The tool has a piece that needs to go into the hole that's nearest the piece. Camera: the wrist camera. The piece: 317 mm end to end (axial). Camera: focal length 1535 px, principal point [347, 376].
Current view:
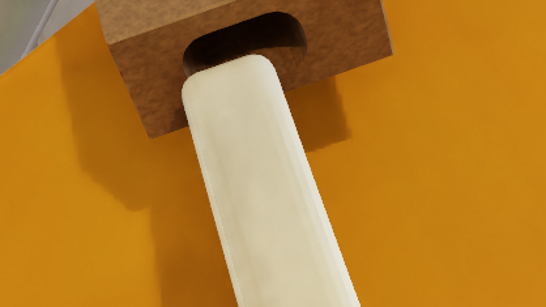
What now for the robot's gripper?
Tilt the piece's rear end 10° to the far side, pivoting on its leading end. Shift the piece 4 mm right and 2 mm to the far side. Then guide it straight in.
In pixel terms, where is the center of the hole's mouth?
[245, 54]
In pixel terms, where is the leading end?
[226, 76]
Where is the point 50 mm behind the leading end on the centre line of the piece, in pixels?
[293, 283]
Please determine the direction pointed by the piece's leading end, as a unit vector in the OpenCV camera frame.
[-0.23, -0.68, 0.69]
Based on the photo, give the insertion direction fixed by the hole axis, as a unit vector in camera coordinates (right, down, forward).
[-0.27, -0.79, 0.55]
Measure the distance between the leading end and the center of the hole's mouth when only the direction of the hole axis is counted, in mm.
5 mm
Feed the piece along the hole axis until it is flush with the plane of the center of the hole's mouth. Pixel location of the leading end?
[218, 53]
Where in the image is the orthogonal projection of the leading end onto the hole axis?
[253, 77]
